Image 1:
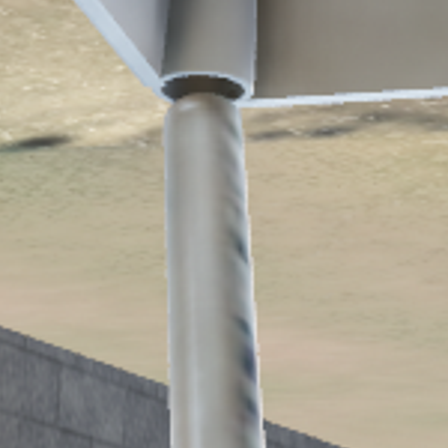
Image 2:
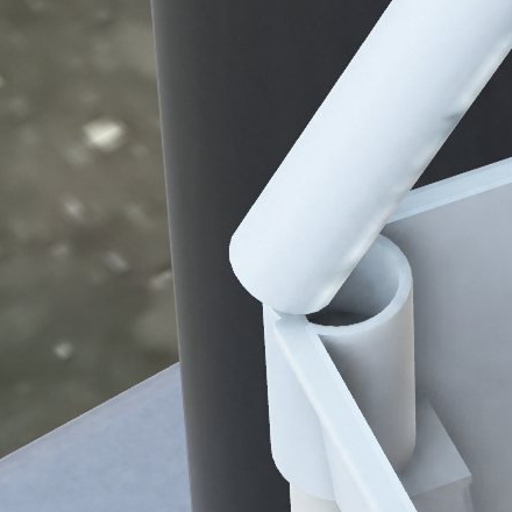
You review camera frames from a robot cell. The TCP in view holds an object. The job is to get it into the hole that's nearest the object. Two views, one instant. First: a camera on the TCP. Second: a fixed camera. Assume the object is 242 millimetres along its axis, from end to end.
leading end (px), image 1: (202, 120)
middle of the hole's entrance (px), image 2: (337, 278)
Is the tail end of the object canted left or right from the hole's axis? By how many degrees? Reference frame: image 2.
right, 27°
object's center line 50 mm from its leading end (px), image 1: (212, 333)
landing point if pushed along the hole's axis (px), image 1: (203, 103)
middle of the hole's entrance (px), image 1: (202, 90)
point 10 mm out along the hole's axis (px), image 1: (200, 143)
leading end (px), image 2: (281, 268)
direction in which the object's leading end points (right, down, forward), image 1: [0.00, -0.74, 0.68]
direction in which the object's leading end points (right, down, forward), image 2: [-0.45, 0.64, 0.63]
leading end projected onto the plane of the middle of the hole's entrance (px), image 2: (282, 286)
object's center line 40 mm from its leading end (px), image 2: (428, 57)
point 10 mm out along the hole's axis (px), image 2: (334, 222)
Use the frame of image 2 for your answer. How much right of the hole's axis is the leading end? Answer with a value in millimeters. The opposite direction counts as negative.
-6.6
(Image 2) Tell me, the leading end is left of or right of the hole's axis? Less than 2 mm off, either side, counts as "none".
left
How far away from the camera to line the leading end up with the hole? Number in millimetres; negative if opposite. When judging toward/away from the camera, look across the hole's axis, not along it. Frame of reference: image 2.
0.8
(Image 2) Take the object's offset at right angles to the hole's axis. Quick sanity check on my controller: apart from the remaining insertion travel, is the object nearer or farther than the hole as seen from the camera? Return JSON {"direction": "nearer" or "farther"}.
{"direction": "nearer"}
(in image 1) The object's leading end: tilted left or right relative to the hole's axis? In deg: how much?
left, 4°
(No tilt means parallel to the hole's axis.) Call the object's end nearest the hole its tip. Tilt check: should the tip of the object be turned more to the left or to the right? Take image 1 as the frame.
right
